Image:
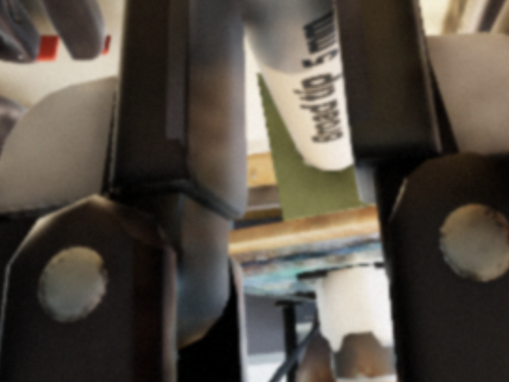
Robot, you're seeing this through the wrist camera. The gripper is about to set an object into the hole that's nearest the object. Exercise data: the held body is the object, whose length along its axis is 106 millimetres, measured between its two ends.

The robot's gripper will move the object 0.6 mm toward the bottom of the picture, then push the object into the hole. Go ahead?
Not yet. Swing the object's tail end 4° right and 20° toward the bottom of the picture, pivoting on its leading end. Then make that move, and push it straight in.
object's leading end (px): [331, 136]
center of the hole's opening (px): [330, 137]
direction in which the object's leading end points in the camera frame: [0.10, 0.39, 0.92]
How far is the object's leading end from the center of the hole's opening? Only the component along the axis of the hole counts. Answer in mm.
Can't tell exactly when looking along the axis: probably 0 to 10 mm. A look from the side would help.
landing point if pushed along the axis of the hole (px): [331, 135]
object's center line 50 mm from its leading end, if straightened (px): [327, 148]
